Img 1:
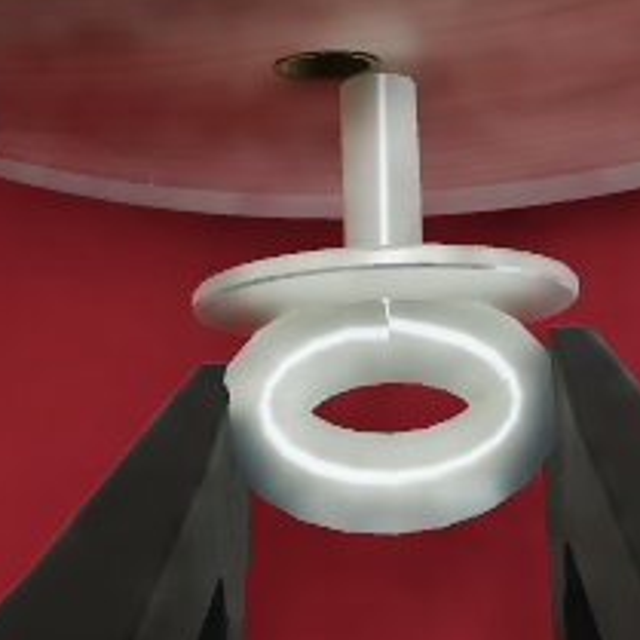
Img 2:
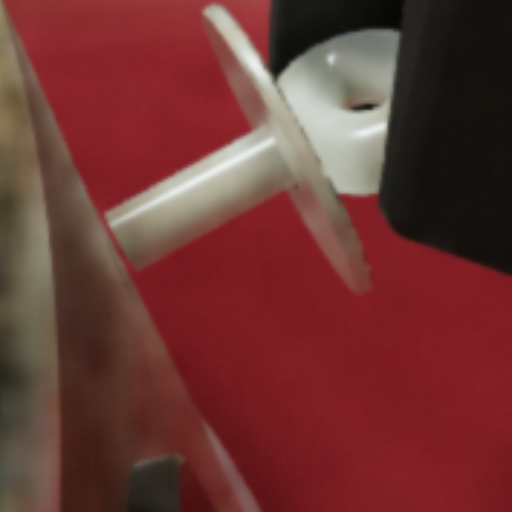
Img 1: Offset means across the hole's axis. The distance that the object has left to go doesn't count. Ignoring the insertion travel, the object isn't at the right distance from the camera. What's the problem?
It's too far from the camera.

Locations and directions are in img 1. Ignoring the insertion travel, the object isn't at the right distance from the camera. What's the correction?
Bring it closer to the camera.

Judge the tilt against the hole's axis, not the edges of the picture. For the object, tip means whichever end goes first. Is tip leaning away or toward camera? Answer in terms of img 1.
away

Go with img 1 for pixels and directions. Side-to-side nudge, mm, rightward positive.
-3.7 mm
